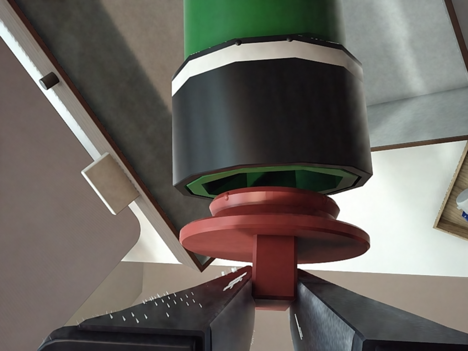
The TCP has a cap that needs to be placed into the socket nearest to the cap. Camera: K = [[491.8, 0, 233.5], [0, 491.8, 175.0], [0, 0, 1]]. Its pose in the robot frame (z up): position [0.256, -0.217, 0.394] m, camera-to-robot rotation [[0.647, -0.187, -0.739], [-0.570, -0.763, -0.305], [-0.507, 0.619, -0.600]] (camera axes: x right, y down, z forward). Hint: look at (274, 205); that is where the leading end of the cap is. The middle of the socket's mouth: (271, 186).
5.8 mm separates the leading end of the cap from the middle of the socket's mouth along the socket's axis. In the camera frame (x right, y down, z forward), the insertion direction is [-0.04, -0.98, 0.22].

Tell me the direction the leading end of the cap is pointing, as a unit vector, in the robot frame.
[-0.04, 0.59, -0.81]
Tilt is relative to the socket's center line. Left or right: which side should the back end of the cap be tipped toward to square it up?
Right
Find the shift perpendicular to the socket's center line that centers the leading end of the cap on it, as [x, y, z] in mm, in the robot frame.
[1.4, 1.5, 1.5]
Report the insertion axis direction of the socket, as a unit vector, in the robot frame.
[0.00, 0.70, -0.71]
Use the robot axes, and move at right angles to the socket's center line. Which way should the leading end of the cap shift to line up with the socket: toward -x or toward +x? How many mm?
1.4 mm +x
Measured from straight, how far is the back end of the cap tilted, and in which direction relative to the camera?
7°, toward the camera
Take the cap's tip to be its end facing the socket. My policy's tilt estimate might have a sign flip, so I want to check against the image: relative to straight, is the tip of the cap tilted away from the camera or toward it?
The tip is tilted away from the camera.
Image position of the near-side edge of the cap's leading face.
(273, 184)
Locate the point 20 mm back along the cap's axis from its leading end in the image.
(272, 268)
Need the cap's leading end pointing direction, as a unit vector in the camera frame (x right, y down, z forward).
[0.05, -0.94, 0.33]
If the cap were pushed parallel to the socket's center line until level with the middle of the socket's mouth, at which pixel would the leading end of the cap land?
(273, 187)
